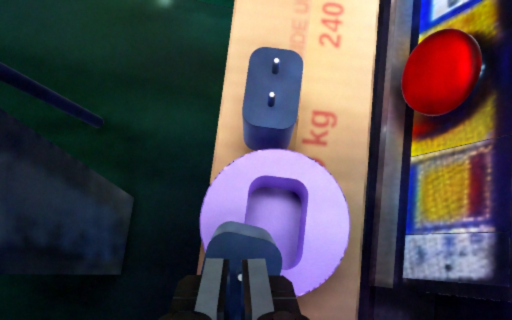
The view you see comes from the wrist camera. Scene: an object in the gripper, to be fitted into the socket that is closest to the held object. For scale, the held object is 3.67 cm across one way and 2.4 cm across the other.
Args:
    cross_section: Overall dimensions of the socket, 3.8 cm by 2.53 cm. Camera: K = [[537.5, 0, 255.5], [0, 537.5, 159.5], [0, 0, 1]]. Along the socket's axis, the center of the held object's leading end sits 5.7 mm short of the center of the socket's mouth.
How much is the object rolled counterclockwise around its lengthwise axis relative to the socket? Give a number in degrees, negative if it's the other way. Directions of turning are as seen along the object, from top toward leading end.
-6
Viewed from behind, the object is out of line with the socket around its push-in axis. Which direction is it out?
Clockwise
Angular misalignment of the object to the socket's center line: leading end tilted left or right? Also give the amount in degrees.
Left, 1°
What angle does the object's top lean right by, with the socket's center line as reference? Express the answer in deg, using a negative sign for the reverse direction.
1
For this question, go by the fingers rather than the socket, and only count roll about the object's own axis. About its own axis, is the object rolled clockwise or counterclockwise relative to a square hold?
Clockwise
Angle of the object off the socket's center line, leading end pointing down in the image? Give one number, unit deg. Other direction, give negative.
-10
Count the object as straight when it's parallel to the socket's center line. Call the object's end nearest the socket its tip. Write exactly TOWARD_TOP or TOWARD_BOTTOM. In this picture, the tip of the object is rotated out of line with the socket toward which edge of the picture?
TOWARD_TOP
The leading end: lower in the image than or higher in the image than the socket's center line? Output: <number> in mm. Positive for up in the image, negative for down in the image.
-19.4
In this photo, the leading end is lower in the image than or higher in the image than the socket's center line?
Lower
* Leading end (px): (236, 269)
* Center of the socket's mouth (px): (275, 221)
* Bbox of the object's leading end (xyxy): [200, 220, 272, 318]
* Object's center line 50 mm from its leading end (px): (235, 296)
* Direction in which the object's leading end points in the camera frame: [-0.03, 0.04, 1.00]
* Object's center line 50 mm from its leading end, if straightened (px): (233, 267)
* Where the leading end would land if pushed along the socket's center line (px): (237, 269)
